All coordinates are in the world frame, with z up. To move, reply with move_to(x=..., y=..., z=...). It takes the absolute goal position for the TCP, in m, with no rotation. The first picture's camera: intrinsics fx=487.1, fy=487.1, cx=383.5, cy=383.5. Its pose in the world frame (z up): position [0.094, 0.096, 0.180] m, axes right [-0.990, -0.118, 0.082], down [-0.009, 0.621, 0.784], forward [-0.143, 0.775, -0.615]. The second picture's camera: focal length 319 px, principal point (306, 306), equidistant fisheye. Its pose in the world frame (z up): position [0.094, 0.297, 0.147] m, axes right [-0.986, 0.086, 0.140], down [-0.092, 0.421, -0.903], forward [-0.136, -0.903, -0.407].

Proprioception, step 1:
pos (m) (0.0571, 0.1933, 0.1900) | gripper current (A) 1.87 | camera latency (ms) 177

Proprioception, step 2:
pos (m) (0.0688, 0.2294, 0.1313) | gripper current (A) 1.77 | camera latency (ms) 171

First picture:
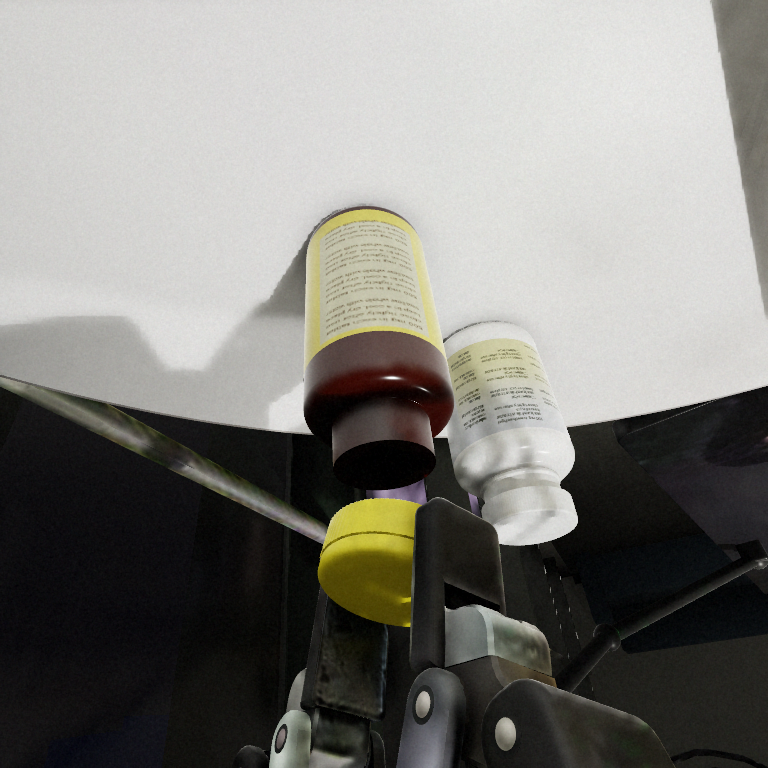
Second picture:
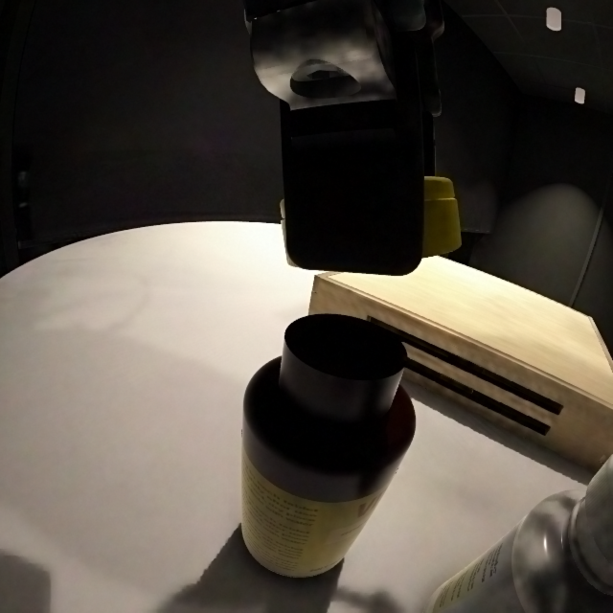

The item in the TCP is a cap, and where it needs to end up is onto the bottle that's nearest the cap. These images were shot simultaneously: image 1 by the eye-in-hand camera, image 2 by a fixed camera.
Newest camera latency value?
171 ms
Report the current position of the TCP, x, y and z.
(0.0688, 0.2294, 0.1313)
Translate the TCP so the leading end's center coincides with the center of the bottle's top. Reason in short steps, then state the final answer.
Now at (0.0688, 0.2294, 0.1313)
Move by (0.0018, 0.0004, -0.0241)
x: 0.0688 + 0.0018 = 0.0706
y: 0.2294 + 0.0004 = 0.2298
z: 0.1313 - 0.0241 = 0.1072
Final answer: move_to(x=0.0706, y=0.2298, z=0.1072)
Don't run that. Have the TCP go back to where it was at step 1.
move_to(x=0.0571, y=0.1933, z=0.1900)
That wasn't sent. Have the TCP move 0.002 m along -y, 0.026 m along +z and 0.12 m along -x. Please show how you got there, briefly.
Now at (0.0688, 0.2294, 0.1313)
Move by (-0.1200, -0.0020, 0.0260)
x: 0.0688 - 0.1200 = -0.0512
y: 0.2294 - 0.0020 = 0.2274
z: 0.1313 + 0.0260 = 0.1573
Final answer: move_to(x=-0.0512, y=0.2274, z=0.1573)
